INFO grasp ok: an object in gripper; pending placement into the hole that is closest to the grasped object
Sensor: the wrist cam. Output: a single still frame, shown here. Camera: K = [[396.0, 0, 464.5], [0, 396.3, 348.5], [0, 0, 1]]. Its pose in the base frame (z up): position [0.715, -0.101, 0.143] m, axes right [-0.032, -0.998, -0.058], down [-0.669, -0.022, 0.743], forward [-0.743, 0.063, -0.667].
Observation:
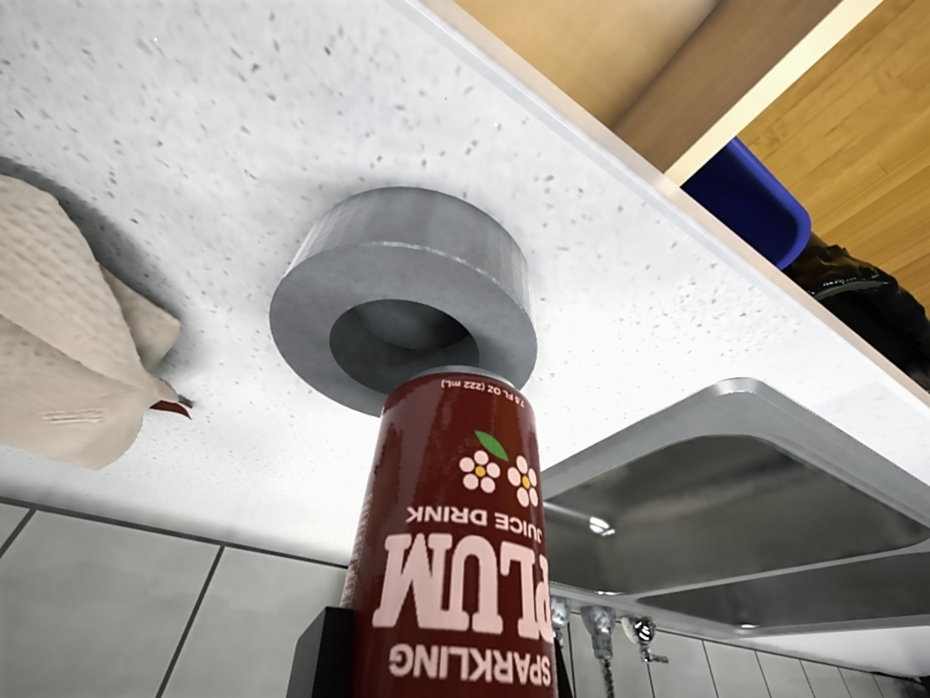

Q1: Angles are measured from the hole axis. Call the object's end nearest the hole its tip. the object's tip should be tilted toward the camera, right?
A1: no
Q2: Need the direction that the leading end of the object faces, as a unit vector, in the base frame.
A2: [0.03, 0.00, -1.00]
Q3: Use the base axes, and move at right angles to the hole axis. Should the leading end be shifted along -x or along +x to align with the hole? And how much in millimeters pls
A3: +x, 5 mm
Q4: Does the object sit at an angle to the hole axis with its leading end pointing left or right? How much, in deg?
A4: Left, 1°
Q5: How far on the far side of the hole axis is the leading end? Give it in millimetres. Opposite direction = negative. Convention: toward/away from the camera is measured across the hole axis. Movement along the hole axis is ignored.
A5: 1
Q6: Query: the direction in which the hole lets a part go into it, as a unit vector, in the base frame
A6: [0.00, 0.00, -1.00]
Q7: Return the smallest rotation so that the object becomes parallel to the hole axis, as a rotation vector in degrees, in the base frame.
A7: [0, 2, 0]
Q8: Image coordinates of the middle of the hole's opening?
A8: (405, 355)
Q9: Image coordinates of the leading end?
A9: (460, 400)
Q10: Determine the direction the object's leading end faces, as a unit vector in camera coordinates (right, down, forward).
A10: [0.05, -0.76, 0.64]
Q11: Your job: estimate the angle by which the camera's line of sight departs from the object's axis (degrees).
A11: 57°
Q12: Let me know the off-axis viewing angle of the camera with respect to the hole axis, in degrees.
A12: 50°
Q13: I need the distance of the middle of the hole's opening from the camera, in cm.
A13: 16.6 cm
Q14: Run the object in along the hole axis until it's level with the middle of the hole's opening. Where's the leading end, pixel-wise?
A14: (463, 365)
